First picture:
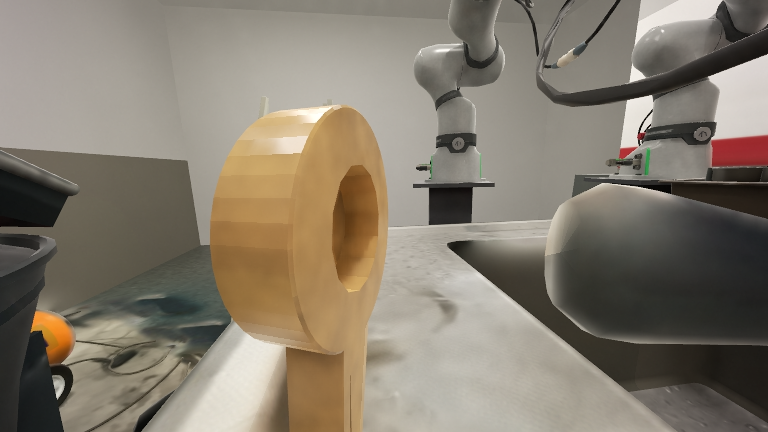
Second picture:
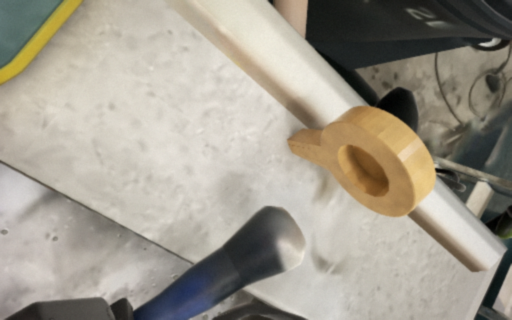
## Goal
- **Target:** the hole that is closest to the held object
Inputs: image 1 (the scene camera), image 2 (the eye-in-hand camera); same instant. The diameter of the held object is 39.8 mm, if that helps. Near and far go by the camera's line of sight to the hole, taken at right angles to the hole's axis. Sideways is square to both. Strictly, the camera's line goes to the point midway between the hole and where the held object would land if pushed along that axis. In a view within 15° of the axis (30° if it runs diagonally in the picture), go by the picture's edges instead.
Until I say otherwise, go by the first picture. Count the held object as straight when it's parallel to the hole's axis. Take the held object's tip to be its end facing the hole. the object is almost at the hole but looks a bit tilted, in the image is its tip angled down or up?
its tip is angled up.

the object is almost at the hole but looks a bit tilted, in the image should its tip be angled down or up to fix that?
its tip should be angled down.

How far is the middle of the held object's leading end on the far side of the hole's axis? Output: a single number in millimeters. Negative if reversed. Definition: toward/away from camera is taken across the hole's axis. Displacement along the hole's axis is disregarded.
3.6

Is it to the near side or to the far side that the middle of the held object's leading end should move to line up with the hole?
near side

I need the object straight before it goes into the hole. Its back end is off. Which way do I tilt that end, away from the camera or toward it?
Away from the camera.

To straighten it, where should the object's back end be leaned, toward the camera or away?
It should be leaned away from the camera.
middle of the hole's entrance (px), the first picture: (360, 227)
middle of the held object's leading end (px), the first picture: (560, 252)
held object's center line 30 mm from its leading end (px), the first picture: (708, 273)
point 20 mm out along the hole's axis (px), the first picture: (422, 229)
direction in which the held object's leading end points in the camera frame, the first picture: [-0.93, -0.12, 0.34]
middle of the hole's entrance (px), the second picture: (361, 171)
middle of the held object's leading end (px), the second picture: (292, 227)
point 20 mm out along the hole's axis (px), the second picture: (340, 189)
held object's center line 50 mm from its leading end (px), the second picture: (219, 274)
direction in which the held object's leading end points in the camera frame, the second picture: [0.85, -0.47, 0.25]
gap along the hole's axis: 57.8 mm
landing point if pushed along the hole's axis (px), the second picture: (357, 173)
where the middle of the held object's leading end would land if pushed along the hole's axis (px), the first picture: (363, 241)
